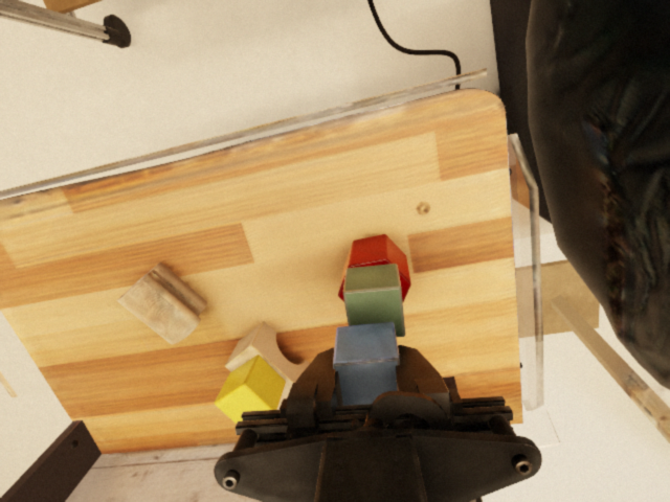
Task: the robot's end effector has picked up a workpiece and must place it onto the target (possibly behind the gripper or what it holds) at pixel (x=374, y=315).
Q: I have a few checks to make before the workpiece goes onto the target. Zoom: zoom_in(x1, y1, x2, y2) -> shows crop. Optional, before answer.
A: zoom_in(270, 270, 450, 450)
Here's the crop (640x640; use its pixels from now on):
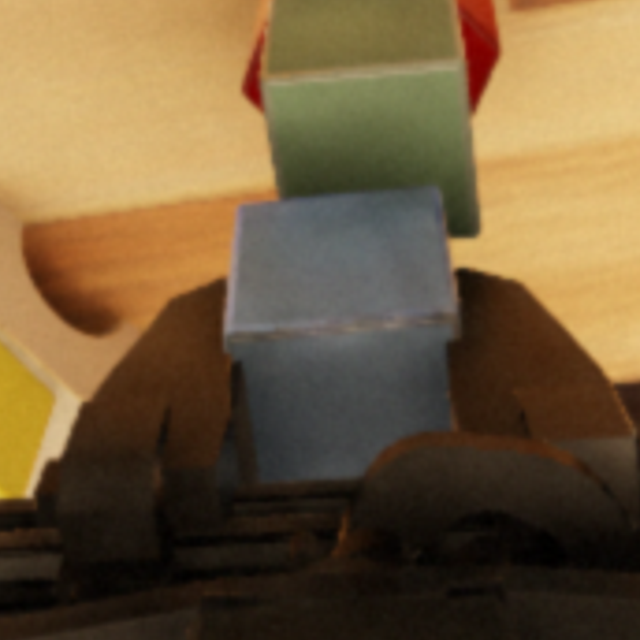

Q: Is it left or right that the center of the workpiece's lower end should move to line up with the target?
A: right

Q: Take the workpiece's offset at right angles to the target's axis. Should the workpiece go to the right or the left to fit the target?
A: It should go to the right.

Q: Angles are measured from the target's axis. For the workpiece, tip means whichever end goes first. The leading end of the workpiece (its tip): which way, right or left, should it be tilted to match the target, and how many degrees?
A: Right, 5°

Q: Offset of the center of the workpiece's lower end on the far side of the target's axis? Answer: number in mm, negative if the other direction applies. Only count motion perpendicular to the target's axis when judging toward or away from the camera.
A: 17.7

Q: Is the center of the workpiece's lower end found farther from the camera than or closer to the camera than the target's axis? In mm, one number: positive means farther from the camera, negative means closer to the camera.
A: 17.7

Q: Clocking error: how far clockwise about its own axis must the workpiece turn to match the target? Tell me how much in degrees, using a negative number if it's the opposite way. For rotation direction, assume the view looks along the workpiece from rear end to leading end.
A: -1
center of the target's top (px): [371, 161]
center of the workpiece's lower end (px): [344, 275]
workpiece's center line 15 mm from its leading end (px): [353, 343]
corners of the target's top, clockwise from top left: [257, 76], [468, 61], [480, 242], [281, 253]
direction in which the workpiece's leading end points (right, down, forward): [0.00, -0.36, 0.93]
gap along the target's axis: 2.8 mm
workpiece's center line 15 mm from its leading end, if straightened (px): [343, 344]
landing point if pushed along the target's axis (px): [344, 263]
